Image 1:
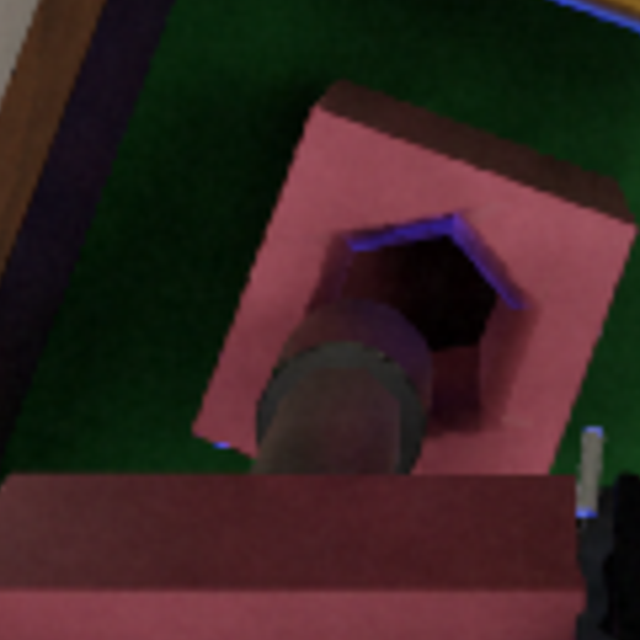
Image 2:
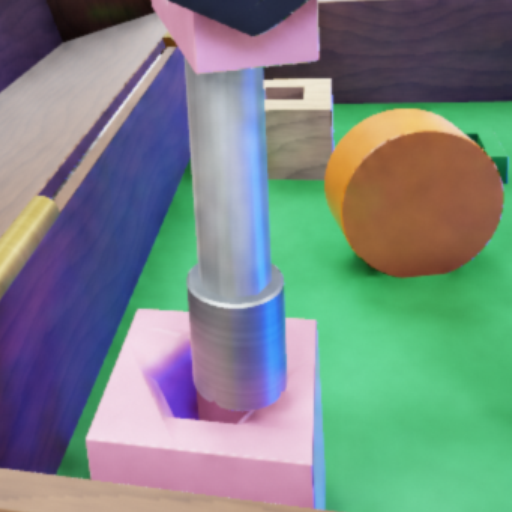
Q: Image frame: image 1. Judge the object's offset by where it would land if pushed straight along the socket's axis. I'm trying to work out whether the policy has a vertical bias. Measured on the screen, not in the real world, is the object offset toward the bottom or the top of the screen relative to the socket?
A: Bottom
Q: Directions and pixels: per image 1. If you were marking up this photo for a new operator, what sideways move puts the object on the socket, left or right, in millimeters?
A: Right, 4.3 mm
